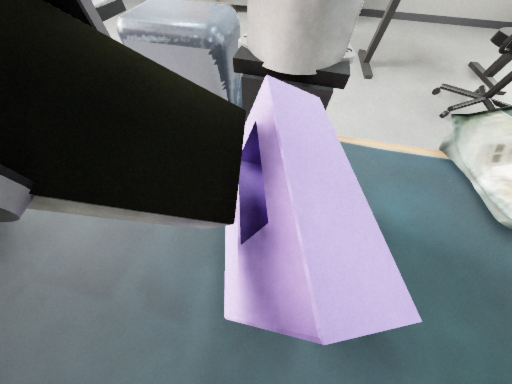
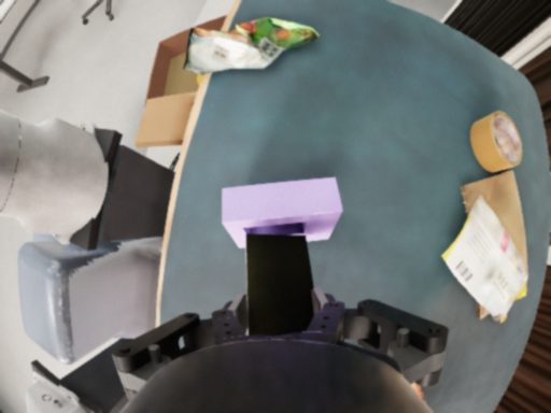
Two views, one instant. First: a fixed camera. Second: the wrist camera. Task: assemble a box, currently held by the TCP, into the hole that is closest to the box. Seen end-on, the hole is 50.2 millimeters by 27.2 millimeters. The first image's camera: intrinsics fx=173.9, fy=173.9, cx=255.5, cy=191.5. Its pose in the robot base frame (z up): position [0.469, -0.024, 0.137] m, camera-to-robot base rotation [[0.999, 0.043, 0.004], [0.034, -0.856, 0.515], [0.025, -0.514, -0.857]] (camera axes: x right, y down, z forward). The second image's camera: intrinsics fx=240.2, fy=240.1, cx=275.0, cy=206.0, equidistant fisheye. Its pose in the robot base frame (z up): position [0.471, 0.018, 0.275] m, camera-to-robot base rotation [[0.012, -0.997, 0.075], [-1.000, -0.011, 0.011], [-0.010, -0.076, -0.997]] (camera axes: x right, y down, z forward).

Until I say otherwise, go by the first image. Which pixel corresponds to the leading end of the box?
x=227, y=171

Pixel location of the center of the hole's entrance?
x=248, y=180

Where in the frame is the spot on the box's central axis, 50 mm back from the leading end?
x=67, y=119

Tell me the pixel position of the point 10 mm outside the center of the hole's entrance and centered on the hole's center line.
x=226, y=176

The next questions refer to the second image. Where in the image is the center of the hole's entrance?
x=275, y=230

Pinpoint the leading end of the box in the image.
x=273, y=242

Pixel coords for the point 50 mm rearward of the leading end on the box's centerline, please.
x=278, y=301

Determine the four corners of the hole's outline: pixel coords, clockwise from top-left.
x=243, y=228, x=306, y=221, x=304, y=233, x=248, y=238

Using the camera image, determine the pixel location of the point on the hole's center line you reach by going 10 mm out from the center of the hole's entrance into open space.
x=276, y=242

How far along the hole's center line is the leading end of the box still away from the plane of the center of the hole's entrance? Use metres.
0.010 m

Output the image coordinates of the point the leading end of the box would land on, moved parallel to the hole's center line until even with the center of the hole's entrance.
x=272, y=230

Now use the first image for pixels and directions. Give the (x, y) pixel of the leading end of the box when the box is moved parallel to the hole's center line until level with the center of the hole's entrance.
x=248, y=175

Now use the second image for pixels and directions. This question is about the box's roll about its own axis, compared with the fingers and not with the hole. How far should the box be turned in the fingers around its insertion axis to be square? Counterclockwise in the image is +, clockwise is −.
14°

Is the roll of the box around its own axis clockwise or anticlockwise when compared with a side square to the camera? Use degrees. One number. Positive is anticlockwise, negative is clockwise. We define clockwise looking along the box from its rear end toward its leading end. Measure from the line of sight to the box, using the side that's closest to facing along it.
-12

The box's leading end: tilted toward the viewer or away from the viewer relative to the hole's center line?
Away

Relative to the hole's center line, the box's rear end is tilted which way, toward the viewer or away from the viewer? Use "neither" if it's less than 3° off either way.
Toward

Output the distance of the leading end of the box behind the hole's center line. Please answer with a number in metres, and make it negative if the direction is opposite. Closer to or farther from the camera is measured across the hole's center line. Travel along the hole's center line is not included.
-0.001

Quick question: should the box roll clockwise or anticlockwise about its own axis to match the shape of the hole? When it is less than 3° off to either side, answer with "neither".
Anticlockwise

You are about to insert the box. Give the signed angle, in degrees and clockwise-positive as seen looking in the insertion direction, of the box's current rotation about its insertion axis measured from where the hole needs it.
+14°
